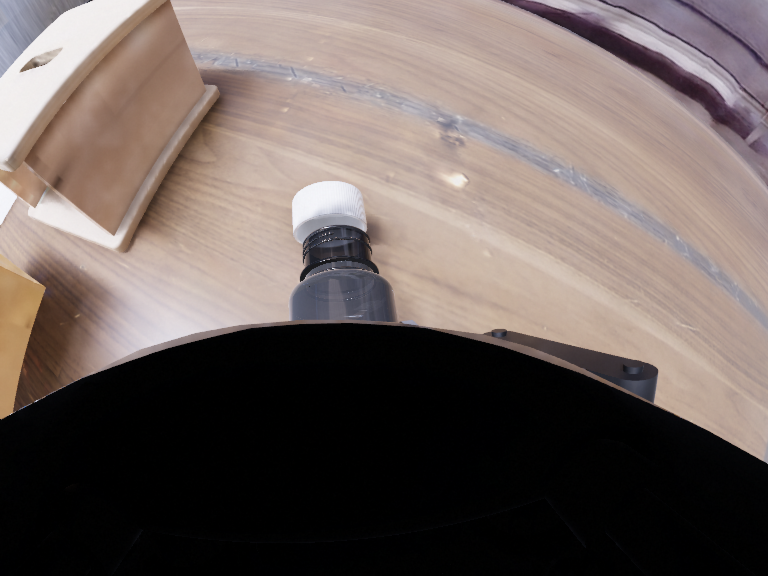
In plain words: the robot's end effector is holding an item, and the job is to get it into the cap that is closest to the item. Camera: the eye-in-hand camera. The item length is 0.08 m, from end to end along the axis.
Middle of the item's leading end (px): [336, 244]
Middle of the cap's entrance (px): [330, 232]
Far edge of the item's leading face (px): [338, 261]
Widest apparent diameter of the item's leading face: 68 px
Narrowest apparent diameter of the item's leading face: 38 px
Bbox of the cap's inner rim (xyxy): [296, 214, 363, 247]
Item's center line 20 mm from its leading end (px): [339, 281]
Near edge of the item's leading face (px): [334, 223]
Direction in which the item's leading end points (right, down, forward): [-0.14, -0.89, 0.43]
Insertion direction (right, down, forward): [-0.15, -0.94, 0.30]
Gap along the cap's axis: 8 mm
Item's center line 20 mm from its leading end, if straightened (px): [340, 283]
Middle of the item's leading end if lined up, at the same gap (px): [331, 246]
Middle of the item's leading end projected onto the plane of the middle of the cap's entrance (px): [335, 229]
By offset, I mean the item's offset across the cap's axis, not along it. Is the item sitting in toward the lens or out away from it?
in
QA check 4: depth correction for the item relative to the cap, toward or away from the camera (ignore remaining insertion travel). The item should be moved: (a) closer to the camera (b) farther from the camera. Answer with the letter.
b
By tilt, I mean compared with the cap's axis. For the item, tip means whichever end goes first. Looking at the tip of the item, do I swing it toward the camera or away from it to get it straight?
Toward
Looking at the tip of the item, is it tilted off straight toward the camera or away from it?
Away
